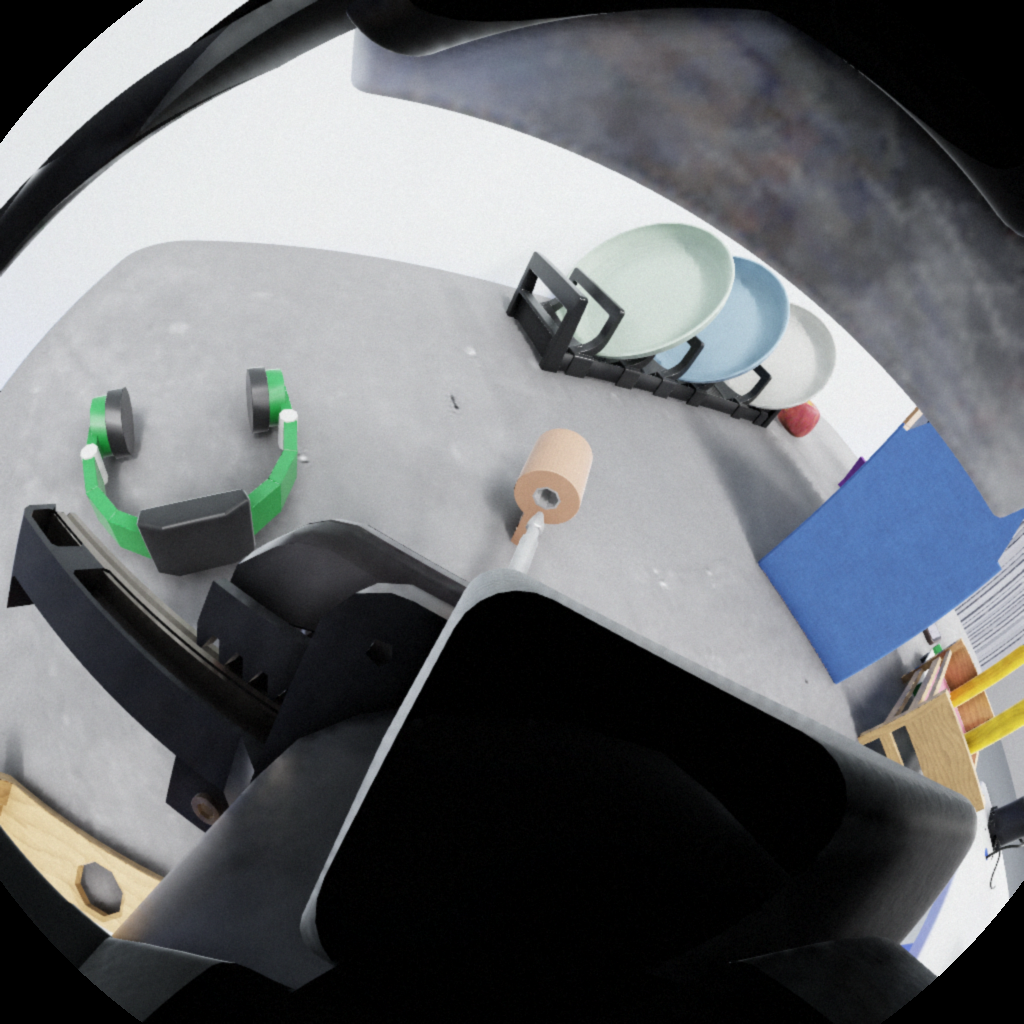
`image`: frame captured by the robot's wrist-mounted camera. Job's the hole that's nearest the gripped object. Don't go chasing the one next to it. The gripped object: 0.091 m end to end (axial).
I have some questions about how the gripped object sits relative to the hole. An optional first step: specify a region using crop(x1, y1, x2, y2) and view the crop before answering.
crop(480, 460, 580, 560)
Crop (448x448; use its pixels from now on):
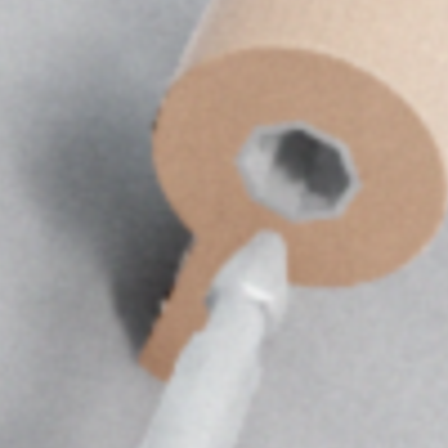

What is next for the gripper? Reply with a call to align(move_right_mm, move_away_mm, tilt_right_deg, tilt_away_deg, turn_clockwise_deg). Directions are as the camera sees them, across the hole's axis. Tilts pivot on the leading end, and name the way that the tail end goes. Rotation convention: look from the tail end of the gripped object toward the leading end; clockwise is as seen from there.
align(0.2, 2.5, 0, 0, 0)
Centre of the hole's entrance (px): (297, 172)
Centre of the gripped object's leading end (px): (270, 240)
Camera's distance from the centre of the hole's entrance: 20.2 cm
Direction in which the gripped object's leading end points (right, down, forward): [0.30, -0.62, 0.72]
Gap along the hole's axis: 13.9 mm
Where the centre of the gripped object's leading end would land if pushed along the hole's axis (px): (303, 154)
